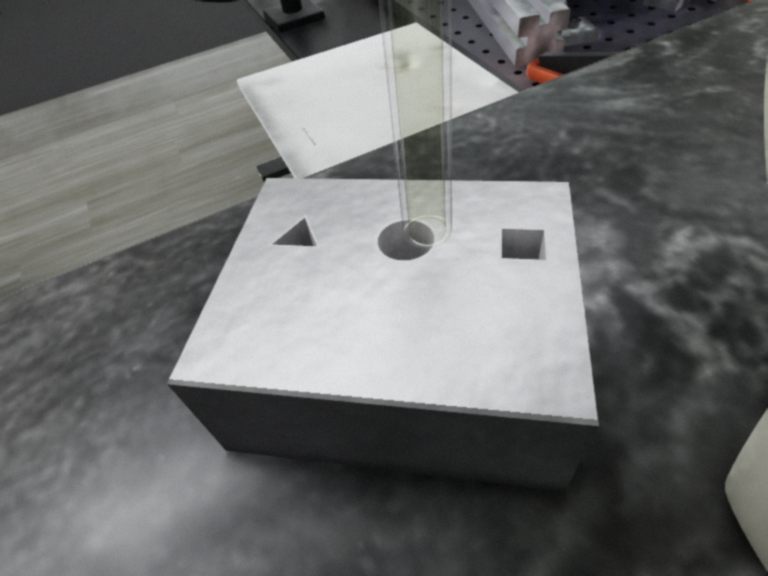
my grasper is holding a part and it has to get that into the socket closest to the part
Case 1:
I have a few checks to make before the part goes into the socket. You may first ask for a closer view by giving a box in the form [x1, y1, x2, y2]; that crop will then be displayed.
[270, 90, 540, 360]
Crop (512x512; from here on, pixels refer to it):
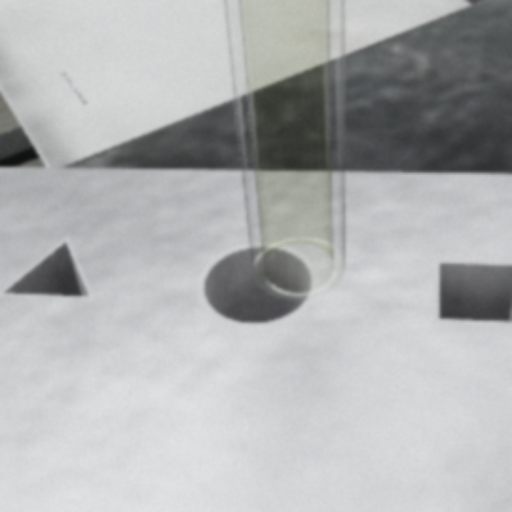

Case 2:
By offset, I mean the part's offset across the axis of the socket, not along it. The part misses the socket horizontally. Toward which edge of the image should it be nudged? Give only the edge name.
left

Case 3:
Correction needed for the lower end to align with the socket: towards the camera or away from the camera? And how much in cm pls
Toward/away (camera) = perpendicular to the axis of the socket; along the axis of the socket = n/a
0.8 cm away

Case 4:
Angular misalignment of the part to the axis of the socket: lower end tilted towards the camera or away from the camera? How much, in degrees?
0°
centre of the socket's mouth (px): (257, 283)
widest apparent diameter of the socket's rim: 108 px
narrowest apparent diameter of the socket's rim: 75 px
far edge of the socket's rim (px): (255, 247)
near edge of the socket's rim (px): (259, 323)
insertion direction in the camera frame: [0.10, 0.64, 0.76]
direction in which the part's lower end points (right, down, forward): [0.11, 0.64, 0.76]
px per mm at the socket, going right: 7.9
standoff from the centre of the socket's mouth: 1.0 cm
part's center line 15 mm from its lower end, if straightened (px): (292, 159)
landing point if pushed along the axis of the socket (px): (301, 326)
